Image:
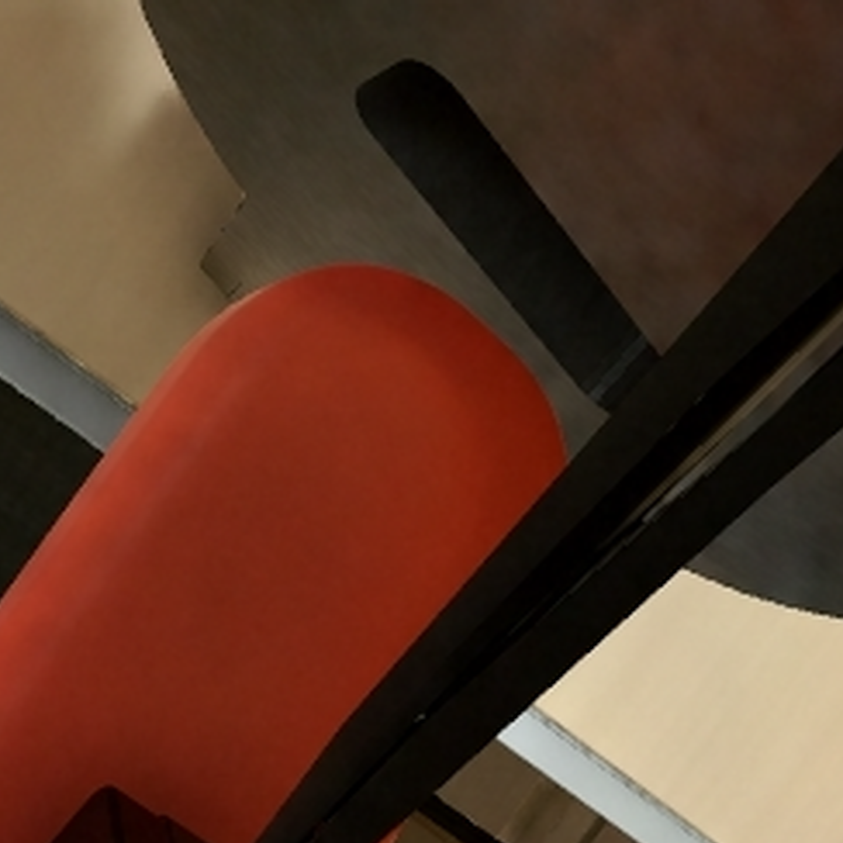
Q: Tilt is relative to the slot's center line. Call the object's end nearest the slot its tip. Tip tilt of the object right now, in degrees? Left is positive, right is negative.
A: +7°

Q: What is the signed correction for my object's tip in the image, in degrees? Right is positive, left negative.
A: 7°

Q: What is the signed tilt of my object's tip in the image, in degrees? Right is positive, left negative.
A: -7°

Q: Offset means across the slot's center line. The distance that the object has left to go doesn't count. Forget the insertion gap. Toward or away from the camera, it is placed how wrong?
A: Too much toward the camera

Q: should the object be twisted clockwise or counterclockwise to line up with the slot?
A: clockwise
